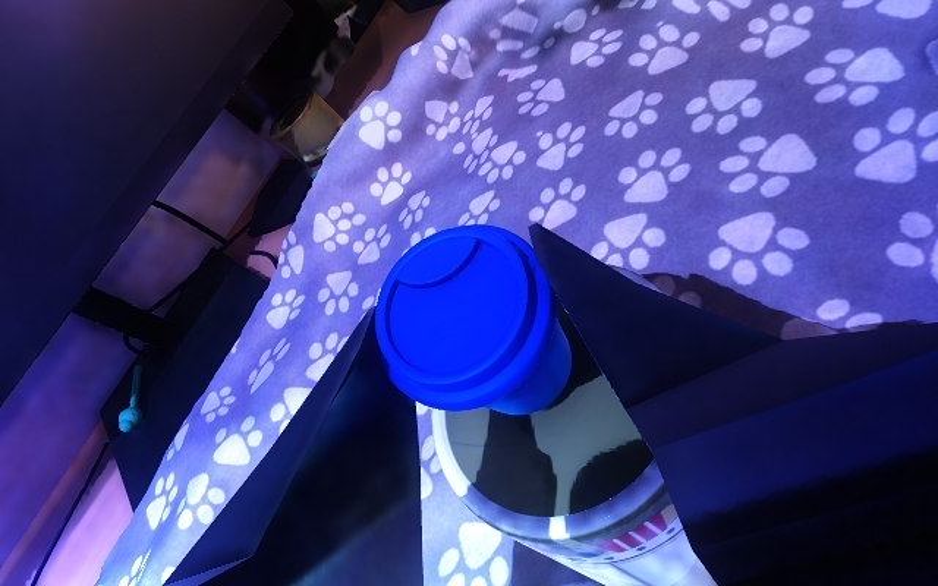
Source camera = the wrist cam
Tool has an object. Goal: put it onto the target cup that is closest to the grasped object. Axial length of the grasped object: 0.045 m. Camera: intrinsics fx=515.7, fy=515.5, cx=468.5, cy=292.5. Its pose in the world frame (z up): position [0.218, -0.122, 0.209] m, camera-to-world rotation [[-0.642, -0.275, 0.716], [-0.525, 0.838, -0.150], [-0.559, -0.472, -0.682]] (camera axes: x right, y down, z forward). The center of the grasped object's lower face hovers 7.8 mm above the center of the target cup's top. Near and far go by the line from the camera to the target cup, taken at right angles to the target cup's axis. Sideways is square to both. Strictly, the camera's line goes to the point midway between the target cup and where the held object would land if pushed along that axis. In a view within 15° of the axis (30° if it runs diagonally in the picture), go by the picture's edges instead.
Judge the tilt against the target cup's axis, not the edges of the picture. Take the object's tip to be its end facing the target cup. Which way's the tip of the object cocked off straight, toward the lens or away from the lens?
Away

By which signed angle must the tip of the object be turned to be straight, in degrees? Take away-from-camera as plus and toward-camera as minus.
-13.6°

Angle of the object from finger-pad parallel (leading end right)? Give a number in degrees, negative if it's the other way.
-2.3

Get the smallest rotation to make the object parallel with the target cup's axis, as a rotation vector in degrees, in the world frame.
[1, 14, 0]

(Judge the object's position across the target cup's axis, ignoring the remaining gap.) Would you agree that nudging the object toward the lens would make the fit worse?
No

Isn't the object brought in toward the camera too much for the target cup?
No

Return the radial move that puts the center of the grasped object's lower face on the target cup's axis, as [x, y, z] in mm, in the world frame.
[-4.6, 0.7, 0.0]

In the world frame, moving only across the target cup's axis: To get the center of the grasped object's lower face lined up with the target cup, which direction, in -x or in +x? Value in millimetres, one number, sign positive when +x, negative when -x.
-4.6

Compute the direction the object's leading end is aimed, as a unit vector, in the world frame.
[0.23, -0.02, -0.97]
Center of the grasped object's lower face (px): (521, 363)
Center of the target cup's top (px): (547, 383)
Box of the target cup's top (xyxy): [433, 260, 699, 541]
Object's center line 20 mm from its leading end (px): (493, 340)
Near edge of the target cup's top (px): (668, 477)
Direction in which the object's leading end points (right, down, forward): [0.40, 0.38, 0.83]
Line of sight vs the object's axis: 24.1°
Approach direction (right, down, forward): [0.56, 0.47, 0.68]
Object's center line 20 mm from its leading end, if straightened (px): (479, 331)
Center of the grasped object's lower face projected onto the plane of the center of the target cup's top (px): (535, 374)
